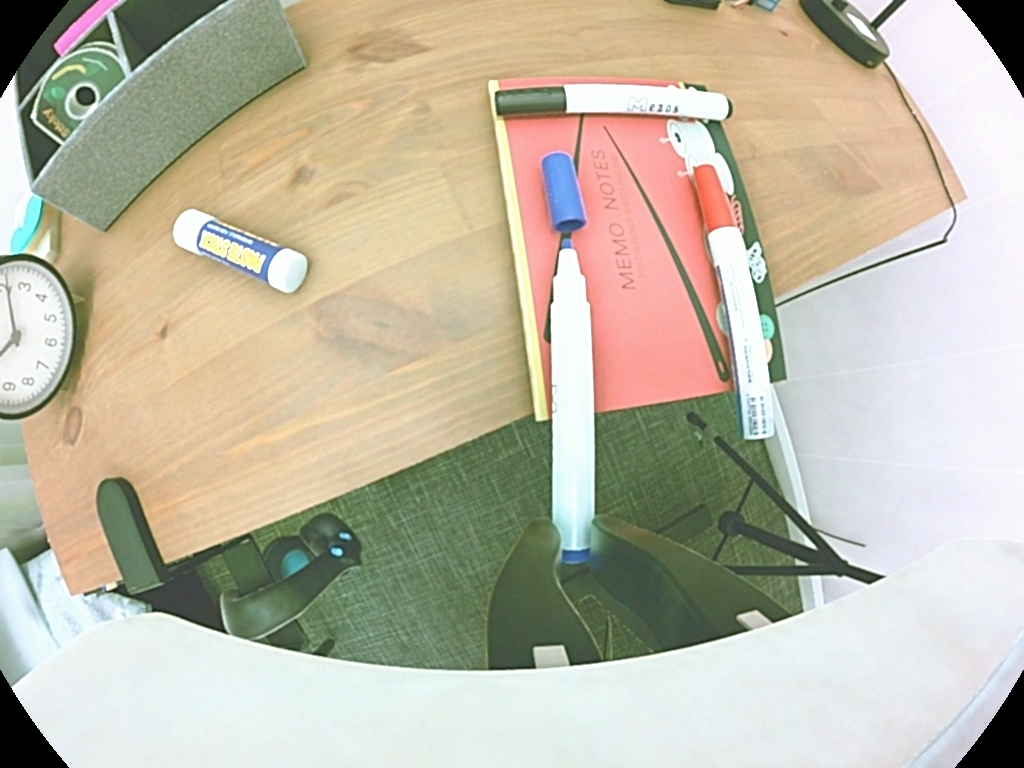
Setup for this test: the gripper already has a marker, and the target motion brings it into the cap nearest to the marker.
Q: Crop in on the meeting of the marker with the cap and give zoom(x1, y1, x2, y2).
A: zoom(510, 200, 610, 300)
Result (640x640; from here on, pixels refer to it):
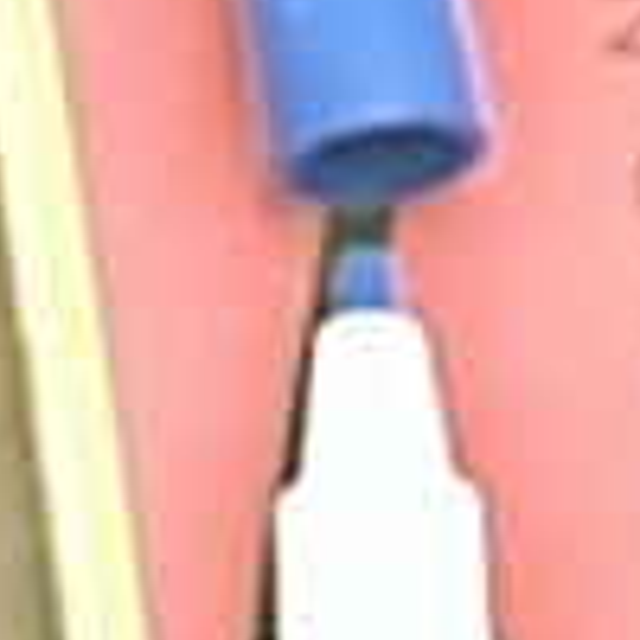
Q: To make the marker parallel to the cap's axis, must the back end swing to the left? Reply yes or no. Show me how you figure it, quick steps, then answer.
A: Leading end at (364, 258)
20 mm back along its center line: (378, 539)
If it were straight, that would be at (415, 548)
The difference has a component of 34.7 px to the left
At about 16.04 px/mm, that's 34.7 / 16.04 = 2.2 mm
Its back end leans asin(2.2 / 20) = 6° that way, so its leading end points to the right
Answer: No
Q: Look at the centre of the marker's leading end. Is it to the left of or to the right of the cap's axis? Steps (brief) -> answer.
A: Leading end at (364, 258), cap at (381, 163)
Gap along the axis ≈ 7.4 mm
Pushed straight in, it lands at (345, 157)
Its miss has a component of 34.4 px to the left
Scale that way ≈ 15.2 px/mm
Offset = 34.4 / 15.2 = 2.3 mm
Answer: Left
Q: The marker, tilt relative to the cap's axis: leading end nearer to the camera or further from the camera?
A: Further
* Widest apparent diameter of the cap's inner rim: 184 px
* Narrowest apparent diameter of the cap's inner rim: 75 px
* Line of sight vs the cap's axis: 66 deg
